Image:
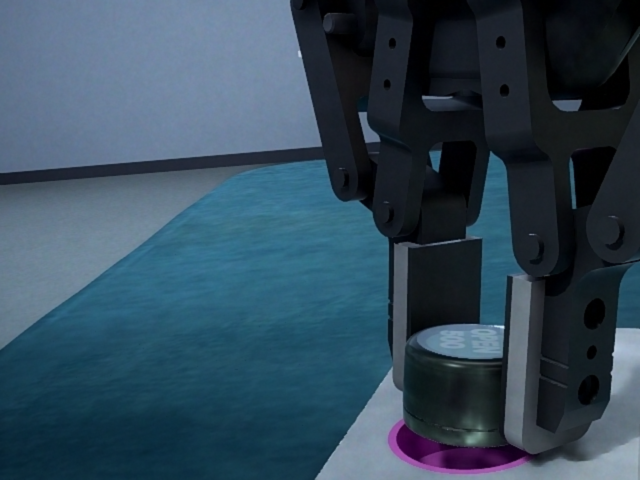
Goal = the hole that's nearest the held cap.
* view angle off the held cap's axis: 67°
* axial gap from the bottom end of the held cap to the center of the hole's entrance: 3.7 mm
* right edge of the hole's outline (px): [540, 432]
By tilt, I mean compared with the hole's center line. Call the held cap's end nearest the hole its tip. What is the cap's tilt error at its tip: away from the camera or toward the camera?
The tip is off by 2° toward the camera.
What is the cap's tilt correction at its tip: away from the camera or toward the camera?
The tip needs 2° away from the camera.
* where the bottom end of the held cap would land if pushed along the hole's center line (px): [469, 435]
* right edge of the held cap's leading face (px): [534, 423]
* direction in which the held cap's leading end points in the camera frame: [0.00, 0.98, 0.21]
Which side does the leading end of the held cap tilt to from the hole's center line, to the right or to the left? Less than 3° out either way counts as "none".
left
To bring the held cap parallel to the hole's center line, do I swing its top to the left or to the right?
left
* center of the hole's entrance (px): [467, 435]
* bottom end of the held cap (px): [468, 420]
